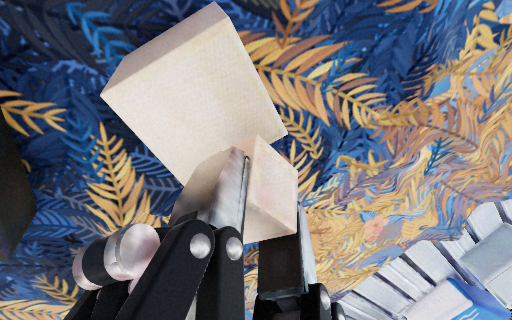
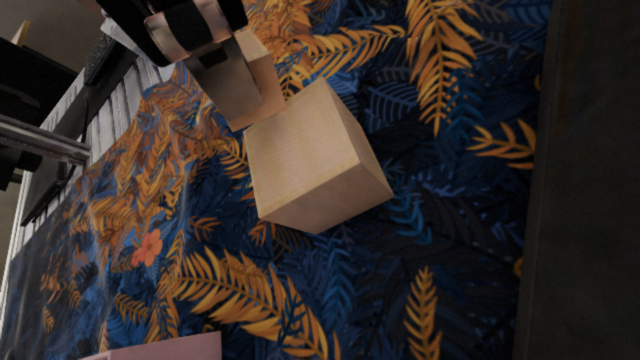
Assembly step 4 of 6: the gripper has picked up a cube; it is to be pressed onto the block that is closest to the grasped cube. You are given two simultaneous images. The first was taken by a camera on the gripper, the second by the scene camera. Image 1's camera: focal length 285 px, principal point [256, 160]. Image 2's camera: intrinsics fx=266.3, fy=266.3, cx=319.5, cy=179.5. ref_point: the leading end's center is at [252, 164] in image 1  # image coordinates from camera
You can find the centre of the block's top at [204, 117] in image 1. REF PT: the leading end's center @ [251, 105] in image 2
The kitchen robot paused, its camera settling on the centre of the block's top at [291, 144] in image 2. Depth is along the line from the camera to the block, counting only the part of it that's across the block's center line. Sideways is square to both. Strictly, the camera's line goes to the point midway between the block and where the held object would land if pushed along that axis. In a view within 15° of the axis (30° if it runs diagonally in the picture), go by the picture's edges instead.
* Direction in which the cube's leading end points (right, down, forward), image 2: [0.14, 0.59, 0.80]
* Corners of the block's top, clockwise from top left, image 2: [242, 131], [322, 74], [360, 162], [258, 219]
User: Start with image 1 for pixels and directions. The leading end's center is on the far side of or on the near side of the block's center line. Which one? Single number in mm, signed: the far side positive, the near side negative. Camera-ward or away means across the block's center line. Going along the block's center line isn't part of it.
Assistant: 20.5
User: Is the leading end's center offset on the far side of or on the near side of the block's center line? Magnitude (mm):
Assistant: 20.5 mm to the far side
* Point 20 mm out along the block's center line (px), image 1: [207, 139]
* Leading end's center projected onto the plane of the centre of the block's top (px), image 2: [270, 119]
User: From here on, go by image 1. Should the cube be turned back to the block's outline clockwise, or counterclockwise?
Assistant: clockwise
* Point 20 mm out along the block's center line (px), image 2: [266, 126]
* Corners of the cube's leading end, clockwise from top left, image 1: [205, 157], [256, 132], [298, 170], [248, 188]
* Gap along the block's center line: 15.5 mm
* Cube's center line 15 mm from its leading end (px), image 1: [247, 193]
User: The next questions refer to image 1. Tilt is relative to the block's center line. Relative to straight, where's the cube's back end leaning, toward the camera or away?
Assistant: It's leaning away from the camera.
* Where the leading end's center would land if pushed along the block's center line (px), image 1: [245, 146]
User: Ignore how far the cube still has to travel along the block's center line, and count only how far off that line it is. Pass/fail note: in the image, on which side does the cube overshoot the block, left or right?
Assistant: Right
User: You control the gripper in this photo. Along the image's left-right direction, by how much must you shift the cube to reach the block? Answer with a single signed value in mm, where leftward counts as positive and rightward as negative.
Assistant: +15.0 mm
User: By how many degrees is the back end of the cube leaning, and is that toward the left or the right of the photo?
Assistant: 21°, toward the left.
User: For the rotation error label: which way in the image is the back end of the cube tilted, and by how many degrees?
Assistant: Left, 21°
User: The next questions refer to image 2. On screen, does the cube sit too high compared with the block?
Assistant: Yes
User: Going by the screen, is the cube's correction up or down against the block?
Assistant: The correction is down on the screen.
